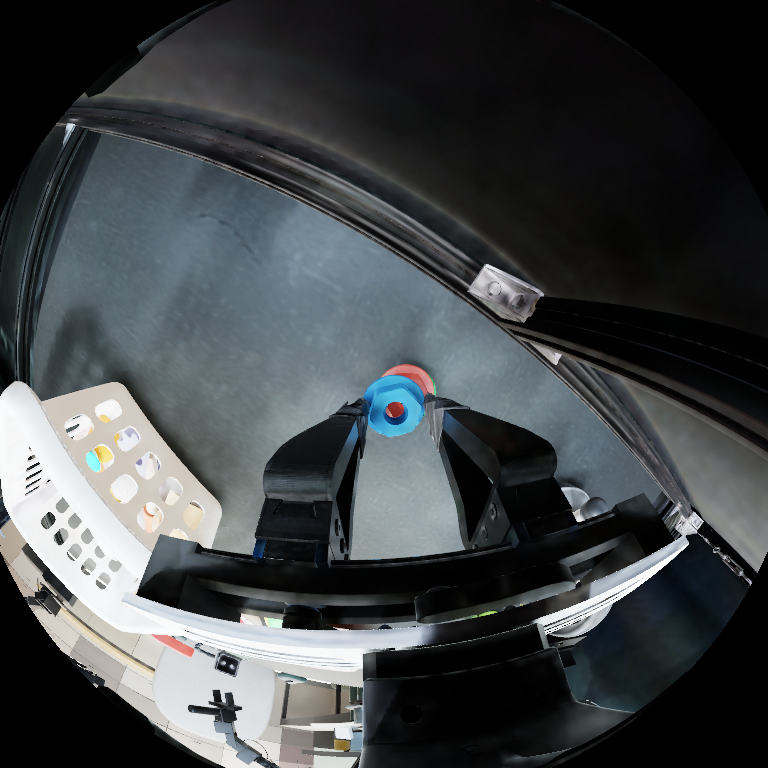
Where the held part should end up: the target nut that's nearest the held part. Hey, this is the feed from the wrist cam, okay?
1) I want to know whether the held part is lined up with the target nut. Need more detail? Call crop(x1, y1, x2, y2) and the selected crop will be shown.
crop(310, 320, 470, 480)
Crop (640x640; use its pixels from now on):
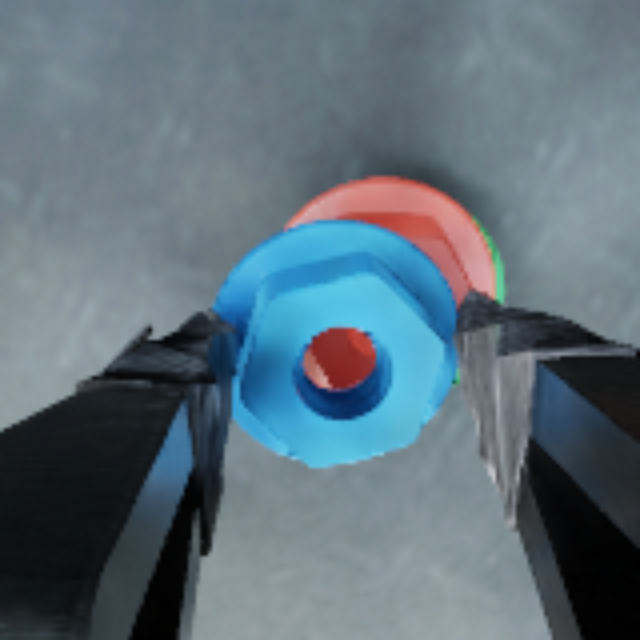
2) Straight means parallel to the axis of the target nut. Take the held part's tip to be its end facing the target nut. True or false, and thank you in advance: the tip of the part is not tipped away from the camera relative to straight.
False
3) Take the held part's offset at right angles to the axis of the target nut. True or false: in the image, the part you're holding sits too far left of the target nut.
True
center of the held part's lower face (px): (334, 342)
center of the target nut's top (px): (390, 319)
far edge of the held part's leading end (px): (367, 454)
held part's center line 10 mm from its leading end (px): (341, 366)
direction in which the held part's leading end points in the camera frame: [-0.06, -0.24, 0.97]
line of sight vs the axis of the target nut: 22°
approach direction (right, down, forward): [-0.05, -0.31, 0.95]
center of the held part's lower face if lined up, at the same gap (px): (394, 328)
